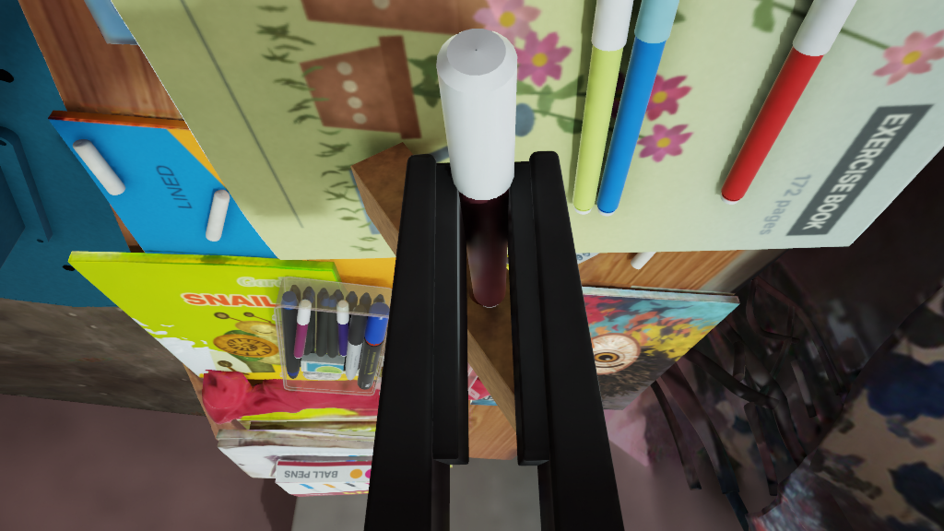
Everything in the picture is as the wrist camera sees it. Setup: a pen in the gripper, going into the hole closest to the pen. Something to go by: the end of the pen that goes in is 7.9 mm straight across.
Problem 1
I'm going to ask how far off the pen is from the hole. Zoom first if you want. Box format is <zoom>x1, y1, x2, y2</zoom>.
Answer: <zoom>420, 210, 560, 350</zoom>
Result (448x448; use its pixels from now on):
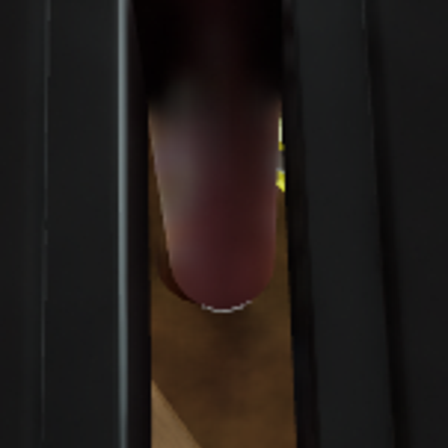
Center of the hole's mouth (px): (211, 256)
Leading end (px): (223, 277)
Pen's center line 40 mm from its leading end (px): (212, 76)
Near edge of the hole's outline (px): (214, 306)
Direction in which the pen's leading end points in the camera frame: [0.05, 0.35, 0.94]
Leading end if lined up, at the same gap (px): (210, 242)
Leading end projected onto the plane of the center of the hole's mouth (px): (224, 291)
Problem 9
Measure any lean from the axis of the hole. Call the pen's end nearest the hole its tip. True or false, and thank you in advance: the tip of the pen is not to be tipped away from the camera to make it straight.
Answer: True
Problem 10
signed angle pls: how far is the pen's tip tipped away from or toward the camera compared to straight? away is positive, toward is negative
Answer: +14°
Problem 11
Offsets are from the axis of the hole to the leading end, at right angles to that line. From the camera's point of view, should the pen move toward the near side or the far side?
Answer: Toward the far side.
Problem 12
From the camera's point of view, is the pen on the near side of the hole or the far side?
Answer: The near side.
